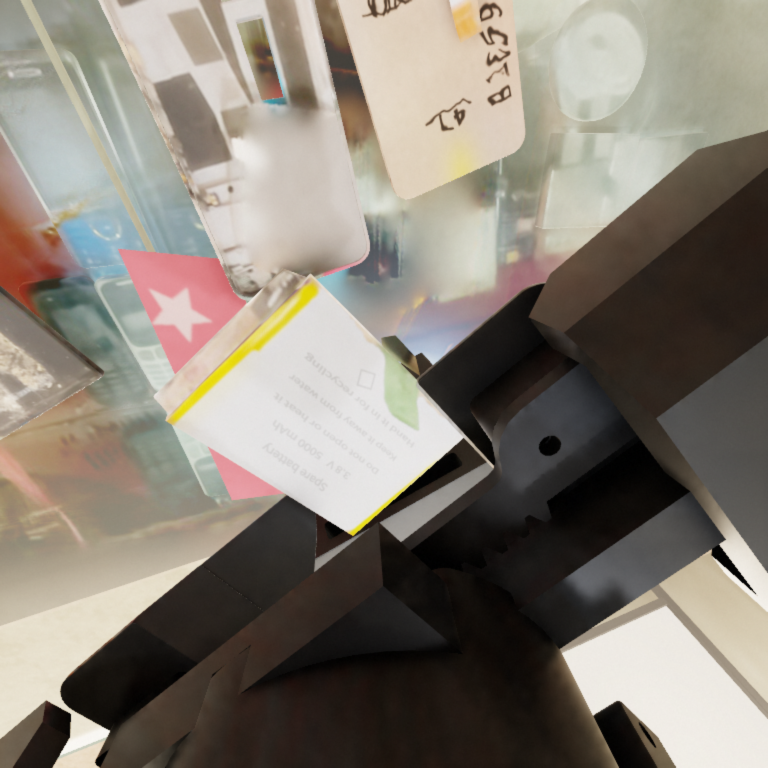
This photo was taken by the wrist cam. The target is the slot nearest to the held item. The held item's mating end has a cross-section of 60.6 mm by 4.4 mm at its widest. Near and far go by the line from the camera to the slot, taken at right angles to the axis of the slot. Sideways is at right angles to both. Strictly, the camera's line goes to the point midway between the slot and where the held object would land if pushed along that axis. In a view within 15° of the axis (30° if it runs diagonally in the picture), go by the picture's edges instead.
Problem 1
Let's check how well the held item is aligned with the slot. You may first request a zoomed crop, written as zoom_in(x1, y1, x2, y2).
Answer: zoom_in(200, 220, 630, 650)
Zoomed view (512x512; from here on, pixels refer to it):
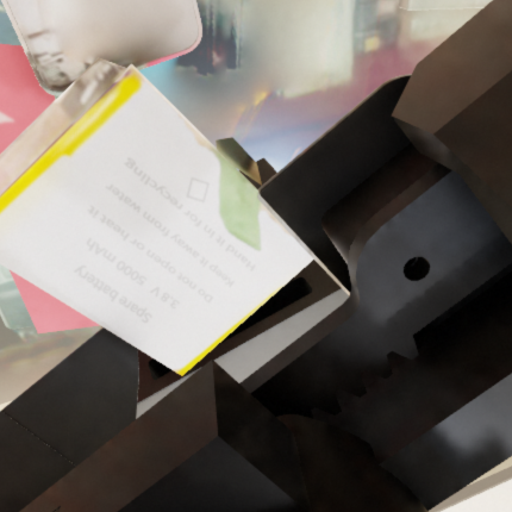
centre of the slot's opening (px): (230, 326)
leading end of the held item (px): (248, 314)
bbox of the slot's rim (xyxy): [147, 275, 314, 381]
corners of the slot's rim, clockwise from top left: (147, 361), (302, 275), (314, 291), (153, 381)
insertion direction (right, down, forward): [0.33, 0.72, 0.62]
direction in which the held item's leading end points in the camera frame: [0.63, 0.59, 0.50]

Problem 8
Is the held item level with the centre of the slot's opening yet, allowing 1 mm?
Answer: no
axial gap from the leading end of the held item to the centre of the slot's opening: 16.3 mm
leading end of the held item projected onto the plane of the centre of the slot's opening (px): (262, 341)
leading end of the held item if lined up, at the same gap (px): (215, 300)

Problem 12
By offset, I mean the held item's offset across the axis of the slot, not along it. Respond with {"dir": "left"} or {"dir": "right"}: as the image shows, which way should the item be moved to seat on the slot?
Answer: {"dir": "left"}

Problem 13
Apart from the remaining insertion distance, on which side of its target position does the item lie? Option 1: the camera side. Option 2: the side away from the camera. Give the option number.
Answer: 1

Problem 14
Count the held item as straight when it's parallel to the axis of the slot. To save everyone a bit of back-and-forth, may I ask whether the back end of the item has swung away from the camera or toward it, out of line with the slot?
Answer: Away

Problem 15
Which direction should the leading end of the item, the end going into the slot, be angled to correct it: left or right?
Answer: left

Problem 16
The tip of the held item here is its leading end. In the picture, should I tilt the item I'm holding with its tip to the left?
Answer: Yes
